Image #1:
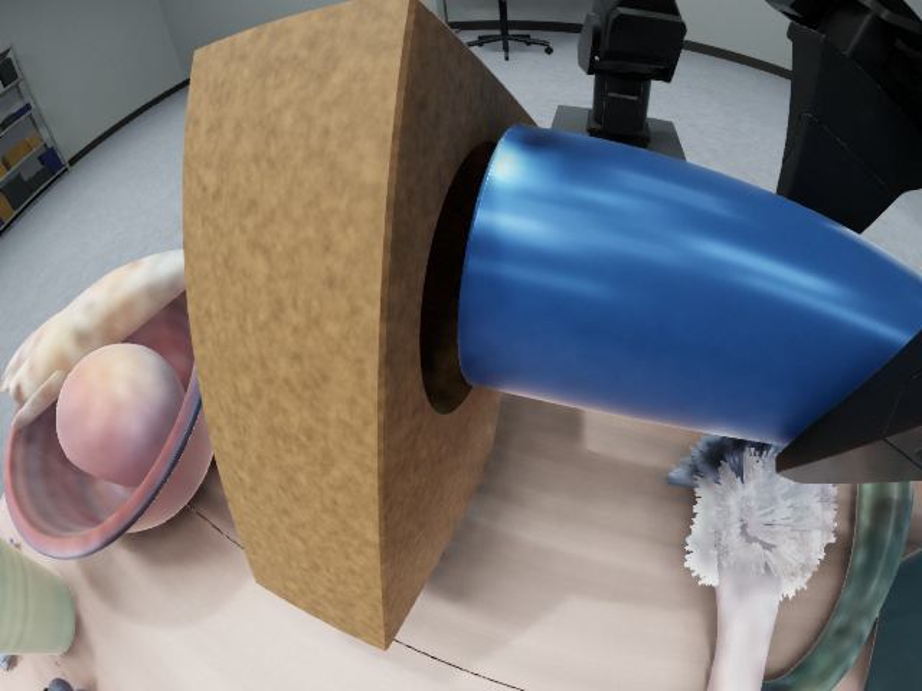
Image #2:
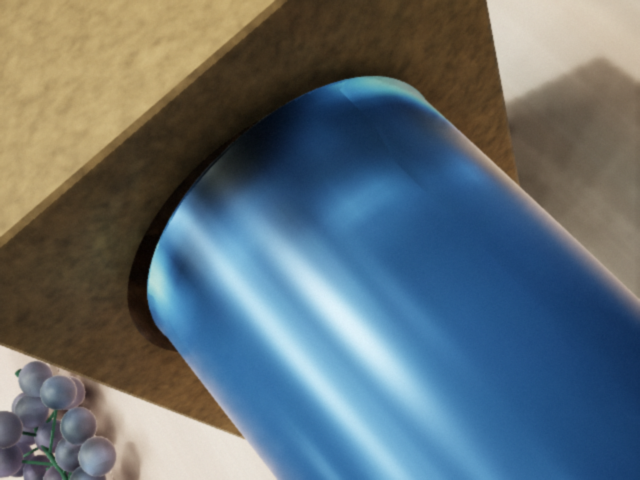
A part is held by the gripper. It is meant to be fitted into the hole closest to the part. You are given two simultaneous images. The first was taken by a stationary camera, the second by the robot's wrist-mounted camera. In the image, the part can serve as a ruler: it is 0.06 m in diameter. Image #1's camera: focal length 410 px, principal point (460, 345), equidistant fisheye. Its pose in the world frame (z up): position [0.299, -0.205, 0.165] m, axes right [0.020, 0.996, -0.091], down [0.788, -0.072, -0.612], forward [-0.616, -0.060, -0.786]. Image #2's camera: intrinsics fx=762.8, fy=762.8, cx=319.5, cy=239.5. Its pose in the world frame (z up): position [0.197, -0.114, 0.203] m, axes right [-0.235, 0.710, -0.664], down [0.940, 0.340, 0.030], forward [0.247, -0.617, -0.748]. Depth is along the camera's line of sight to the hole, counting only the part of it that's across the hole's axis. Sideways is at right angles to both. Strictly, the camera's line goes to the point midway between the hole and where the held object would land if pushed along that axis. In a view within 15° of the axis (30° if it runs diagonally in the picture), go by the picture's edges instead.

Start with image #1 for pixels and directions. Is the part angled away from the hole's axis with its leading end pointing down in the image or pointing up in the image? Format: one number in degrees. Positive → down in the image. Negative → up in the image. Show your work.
Leading end at (502, 255)
50 mm back along its center line: (716, 305)
If it were straight, that would be at (718, 301)
The difference has a component of 4.7 px down in the image
At about 4.51 px/mm, that's 4.7 / 4.51 = 1.0 mm
Its rear end leans asin(1.0 / 50) = 1° that way, so its leading end points up in the image
Answer: -1
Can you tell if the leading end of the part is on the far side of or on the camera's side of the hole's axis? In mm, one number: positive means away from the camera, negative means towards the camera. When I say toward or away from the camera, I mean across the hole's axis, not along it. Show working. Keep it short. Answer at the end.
Image #1: leading end at (502, 255), hole at (478, 279)
Image #2: leading end at (299, 221), hole at (281, 235)
Let g be the gap along the axis, d the offset away from image #1's camera, and s the offset downward in image #1
s ≈ -6.3 mm
In image #1 it looks 4.3 mm out along the axis: 0.96 g + 0.26 d + 0.01 s = 4.3
In image #2 it looks 3.8 mm across the axis (right is positive): 0.99 d - 0.17 s = 3.8
Solving: g = 3.8 mm, d = 2.8 mm
Answer: +2.8
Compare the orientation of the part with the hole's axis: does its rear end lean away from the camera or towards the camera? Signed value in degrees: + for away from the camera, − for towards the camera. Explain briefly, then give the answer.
If it were straight, the part would be seen about 77° from end-on
It's seen about 78° from end-on
Its rear end leans 78 - 77 = 1° away from the camera, so its leading end points towards the camera
Answer: +1
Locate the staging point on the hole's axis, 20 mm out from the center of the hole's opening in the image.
(567, 296)
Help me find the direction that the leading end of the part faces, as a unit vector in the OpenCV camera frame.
[-0.94, -0.23, 0.25]
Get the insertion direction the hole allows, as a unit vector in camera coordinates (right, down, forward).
[-0.94, -0.21, 0.27]
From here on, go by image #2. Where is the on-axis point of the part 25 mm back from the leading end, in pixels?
(391, 322)
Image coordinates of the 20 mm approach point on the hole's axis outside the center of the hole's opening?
(347, 311)
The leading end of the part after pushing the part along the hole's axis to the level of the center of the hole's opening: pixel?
(287, 207)
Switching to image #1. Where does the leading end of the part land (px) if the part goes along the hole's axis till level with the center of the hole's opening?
(486, 252)
